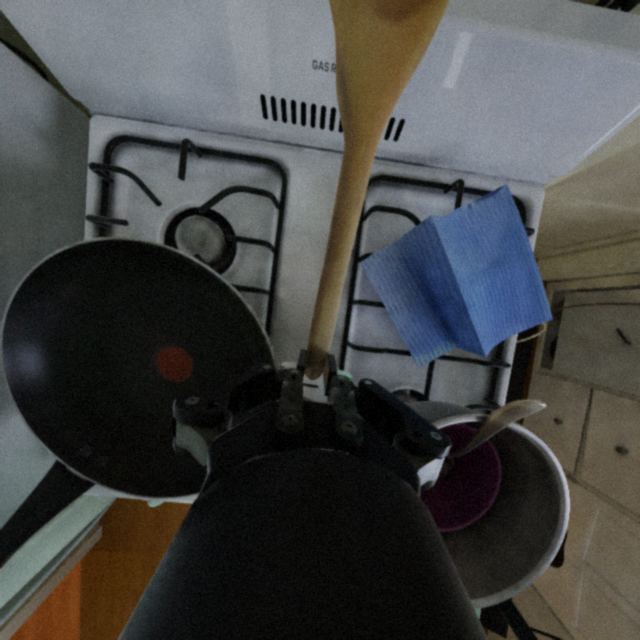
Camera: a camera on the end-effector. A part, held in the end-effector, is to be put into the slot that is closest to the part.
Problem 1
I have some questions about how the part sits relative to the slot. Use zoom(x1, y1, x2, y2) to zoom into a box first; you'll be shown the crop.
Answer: zoom(270, 300, 370, 400)
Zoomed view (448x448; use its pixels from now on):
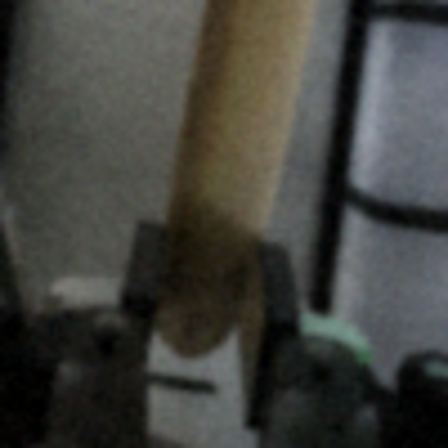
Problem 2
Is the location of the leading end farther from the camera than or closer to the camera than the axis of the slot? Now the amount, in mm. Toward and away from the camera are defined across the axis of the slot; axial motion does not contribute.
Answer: Unclear from this view: probably between 9.0 mm closer and 2.0 mm farther. A closer look or another angle would help.
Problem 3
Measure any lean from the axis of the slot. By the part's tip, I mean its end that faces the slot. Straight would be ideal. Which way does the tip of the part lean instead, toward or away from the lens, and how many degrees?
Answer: Away from the lens, 21°
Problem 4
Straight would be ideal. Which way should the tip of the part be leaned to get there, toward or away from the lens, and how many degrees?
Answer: Toward the lens, 21°
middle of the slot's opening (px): (170, 382)
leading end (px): (188, 350)
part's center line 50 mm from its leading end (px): (227, 151)
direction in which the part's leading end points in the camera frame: [-0.17, 0.90, 0.41]
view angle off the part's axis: 49°
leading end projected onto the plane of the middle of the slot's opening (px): (181, 387)
